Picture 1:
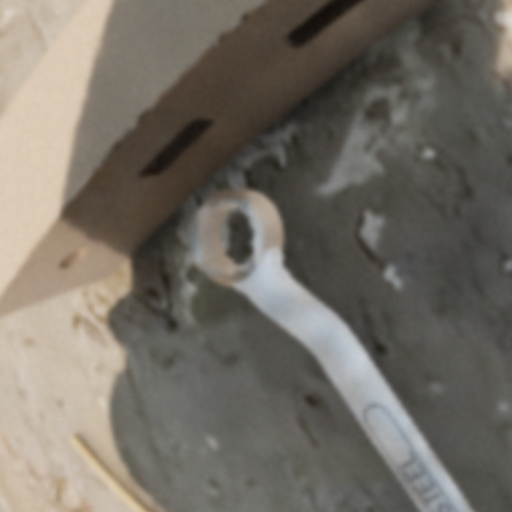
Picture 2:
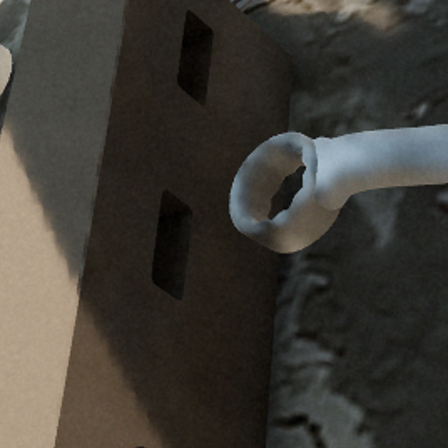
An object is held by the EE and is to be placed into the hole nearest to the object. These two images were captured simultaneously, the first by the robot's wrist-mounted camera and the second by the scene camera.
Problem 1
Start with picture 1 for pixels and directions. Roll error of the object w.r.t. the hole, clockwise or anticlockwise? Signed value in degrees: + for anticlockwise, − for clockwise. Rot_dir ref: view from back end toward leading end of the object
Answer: 2

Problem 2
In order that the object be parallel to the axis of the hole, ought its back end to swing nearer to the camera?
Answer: No

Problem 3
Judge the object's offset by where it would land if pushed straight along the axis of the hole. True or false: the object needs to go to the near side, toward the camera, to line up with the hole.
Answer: False
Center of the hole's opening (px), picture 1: (175, 148)
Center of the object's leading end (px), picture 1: (214, 200)
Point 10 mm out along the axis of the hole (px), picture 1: (191, 175)
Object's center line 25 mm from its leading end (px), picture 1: (259, 272)
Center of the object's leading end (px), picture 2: (242, 212)
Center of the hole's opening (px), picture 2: (172, 244)
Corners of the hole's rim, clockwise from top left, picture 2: (162, 186), (193, 209), (182, 303), (150, 281)
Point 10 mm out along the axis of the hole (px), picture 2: (205, 234)
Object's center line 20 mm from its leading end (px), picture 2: (312, 180)
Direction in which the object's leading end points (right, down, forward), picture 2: [-0.56, 0.38, 0.73]
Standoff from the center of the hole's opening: 21 mm
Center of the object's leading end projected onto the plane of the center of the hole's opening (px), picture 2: (171, 234)
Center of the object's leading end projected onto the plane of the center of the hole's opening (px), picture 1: (179, 143)
